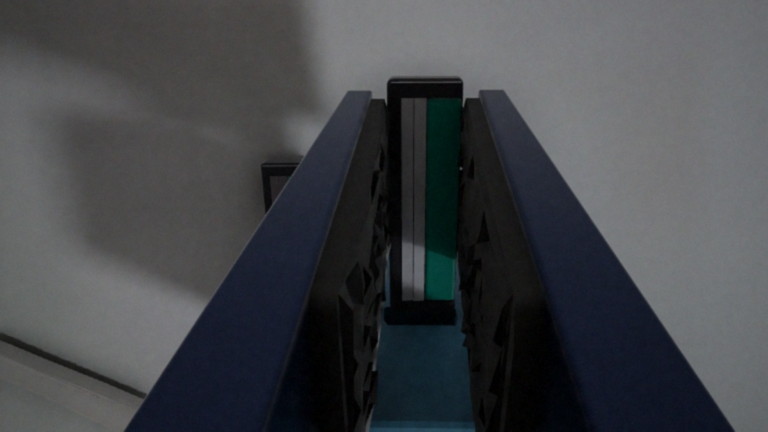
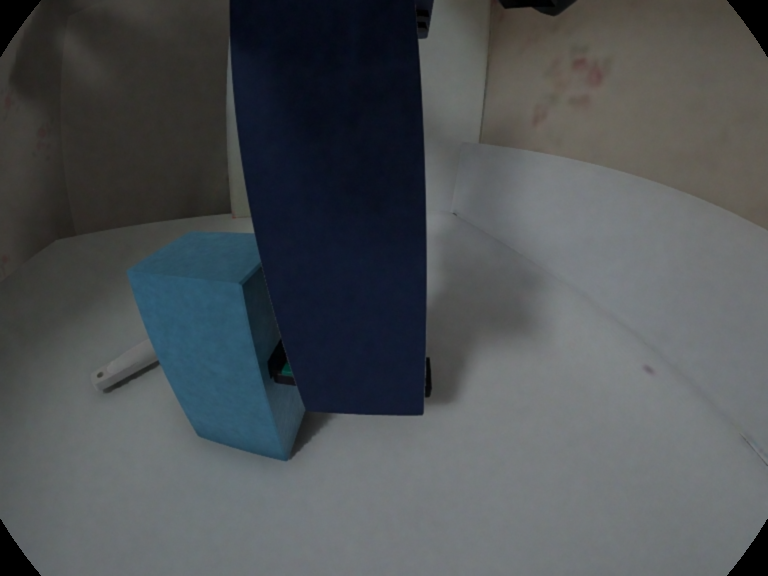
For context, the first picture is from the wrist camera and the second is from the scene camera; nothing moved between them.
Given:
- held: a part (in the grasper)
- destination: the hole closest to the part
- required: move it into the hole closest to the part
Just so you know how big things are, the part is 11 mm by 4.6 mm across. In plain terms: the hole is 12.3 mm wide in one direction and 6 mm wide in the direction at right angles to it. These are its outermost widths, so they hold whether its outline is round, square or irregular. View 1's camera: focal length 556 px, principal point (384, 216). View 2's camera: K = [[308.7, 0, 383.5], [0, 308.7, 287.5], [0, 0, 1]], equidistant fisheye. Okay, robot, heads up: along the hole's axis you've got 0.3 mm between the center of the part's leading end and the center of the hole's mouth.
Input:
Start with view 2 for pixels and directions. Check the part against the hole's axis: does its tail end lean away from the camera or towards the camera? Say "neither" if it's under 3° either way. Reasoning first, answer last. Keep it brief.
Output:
If it were straight, the part would be seen about 69° from end-on
It's seen about 68° from end-on
Its tail end leans 69 - 68 = 1° towards the camera, so its leading end points away from the camera
So: neither
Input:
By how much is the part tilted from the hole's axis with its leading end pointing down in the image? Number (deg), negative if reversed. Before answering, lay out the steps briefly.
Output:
Leading end at (279, 363)
30 mm back along its center line: (396, 375)
If it were straight, that would be at (396, 379)
The difference has a component of 4.2 px up in the image
At about 4.06 px/mm, that's 4.2 / 4.06 = 1.0 mm
Its tail end leans asin(1.0 / 30) = 2° that way, so its leading end points down in the image
So: 2
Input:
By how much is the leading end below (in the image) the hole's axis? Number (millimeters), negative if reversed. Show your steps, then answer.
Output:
Leading end at (279, 363), hole at (277, 355)
Gap along the axis ≈ 0.3 mm
Pushed straight in, it lands at (278, 363)
Its miss has a component of 7.5 px down in the image
Scale that way ≈ 3.87 px/mm
Offset = 7.5 / 3.87 = 1.9 mm
So: 1.9
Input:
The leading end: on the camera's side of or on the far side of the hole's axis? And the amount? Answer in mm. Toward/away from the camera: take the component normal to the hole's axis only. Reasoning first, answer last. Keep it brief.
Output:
View 2: leading end at (279, 363), hole at (277, 355)
View 1: leading end at (422, 307), hole at (420, 315)
Let g be the gap along the axis, d the offset away from view 2's camera, and s the offset downward in view 2
s ≈ 1.9 mm
In view 2 it looks 0.7 mm out along the axis: 0.93 g + 0.36 d = 0.7
In view 1 it looks 0.3 mm across the axis (right is positive): -0.75 d + 0.67 s = 0.3
Solving: g = 0.3 mm, d = 1.3 mm
So: 1.3 mm to the far side
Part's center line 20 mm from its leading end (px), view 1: (423, 197)
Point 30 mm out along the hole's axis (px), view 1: (423, 138)
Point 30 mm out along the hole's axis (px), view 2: (395, 371)
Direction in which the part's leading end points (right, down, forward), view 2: [-1.00, -0.06, 0.06]
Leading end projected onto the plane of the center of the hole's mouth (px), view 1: (422, 308)
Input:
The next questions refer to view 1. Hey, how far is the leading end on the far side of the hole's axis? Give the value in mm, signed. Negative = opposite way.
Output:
2.3
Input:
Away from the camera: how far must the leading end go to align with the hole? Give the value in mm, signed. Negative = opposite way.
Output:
-2.3
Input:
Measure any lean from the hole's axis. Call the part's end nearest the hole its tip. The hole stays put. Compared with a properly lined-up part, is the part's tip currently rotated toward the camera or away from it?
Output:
The tip is rotated 2° away from the camera.
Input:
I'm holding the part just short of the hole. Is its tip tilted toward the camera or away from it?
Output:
Away from the camera.
